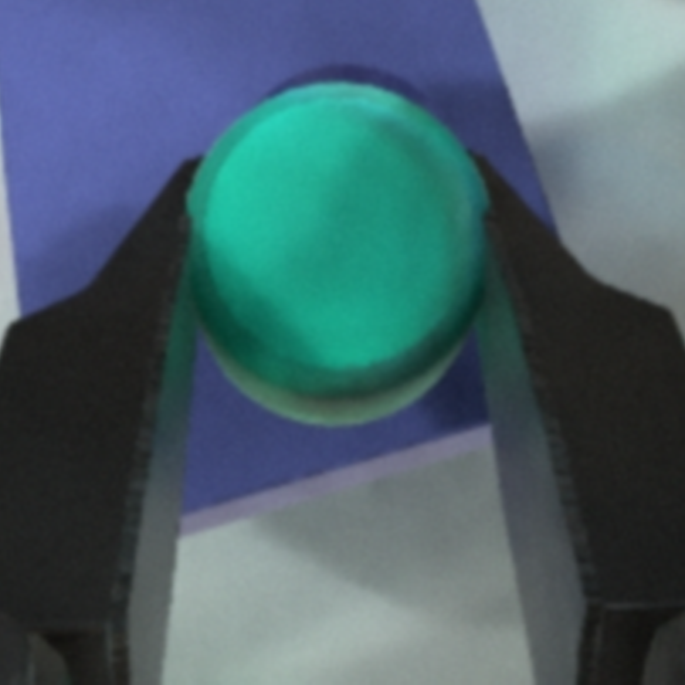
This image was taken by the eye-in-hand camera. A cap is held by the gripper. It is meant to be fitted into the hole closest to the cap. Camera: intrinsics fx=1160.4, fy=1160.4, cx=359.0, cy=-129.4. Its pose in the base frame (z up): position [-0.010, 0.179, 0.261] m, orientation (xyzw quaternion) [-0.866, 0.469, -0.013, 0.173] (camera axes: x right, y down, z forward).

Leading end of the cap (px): [335, 270]
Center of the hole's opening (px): [345, 175]
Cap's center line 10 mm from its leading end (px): [337, 245]
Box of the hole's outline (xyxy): [227, 65, 463, 298]
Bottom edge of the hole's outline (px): [345, 299]
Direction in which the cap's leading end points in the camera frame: [-0.04, 0.54, 0.84]
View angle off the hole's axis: 18 degrees
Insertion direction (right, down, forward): [-0.03, 0.53, 0.85]
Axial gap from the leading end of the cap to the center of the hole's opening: 23.0 mm
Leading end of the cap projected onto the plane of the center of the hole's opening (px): [333, 314]
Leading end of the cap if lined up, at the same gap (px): [349, 114]
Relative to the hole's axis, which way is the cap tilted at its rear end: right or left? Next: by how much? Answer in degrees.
1 degree right
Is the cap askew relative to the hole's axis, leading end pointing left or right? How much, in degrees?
1 degree left
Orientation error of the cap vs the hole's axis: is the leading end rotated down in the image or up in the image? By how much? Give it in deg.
0 degrees
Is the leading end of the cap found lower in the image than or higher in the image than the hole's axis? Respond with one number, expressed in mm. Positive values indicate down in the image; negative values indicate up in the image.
17.7
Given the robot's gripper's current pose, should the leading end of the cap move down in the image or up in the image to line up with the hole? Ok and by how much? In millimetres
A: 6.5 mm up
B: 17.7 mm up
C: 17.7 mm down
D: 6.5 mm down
B
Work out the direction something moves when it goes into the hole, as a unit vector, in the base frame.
[-0.29, 0.00, -0.96]
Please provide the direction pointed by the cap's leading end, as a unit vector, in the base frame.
[-0.30, 0.00, -0.95]
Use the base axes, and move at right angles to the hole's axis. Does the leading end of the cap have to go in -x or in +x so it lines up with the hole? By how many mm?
14.7 mm +x
